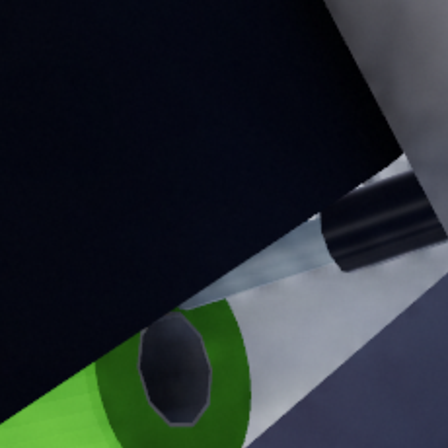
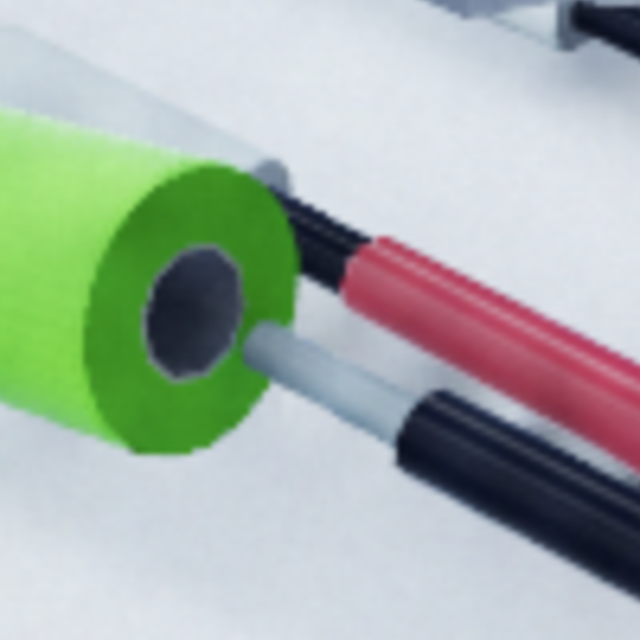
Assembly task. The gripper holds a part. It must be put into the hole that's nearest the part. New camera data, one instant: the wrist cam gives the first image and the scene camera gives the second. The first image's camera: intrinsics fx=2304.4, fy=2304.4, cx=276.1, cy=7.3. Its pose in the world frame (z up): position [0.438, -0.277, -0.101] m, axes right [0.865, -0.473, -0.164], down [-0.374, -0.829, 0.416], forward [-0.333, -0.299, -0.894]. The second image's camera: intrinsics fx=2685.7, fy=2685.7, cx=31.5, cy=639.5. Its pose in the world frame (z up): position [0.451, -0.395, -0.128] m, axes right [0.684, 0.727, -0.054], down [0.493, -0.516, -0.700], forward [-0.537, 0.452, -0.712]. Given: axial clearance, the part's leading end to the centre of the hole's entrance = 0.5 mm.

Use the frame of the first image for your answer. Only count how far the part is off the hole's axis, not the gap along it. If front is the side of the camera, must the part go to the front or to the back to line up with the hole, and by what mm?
To the front, 1.2 mm.
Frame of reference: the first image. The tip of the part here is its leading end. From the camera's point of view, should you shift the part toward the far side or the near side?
The near side
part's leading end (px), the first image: (179, 289)
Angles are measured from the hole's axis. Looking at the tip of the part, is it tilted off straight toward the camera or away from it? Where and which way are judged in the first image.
Toward
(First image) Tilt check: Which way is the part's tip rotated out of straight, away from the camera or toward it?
The tip is rotated 9° toward the camera.
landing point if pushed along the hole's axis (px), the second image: (251, 342)
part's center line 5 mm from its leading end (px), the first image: (258, 263)
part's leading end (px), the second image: (260, 344)
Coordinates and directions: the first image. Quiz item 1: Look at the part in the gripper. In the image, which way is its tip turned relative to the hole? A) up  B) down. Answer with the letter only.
B
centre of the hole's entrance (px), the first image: (175, 368)
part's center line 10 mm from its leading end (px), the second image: (424, 432)
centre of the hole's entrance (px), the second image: (194, 313)
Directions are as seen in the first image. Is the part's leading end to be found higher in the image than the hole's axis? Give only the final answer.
yes
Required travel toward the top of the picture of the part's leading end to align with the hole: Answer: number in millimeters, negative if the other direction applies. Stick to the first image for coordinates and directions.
-4.1
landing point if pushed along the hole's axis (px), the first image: (172, 291)
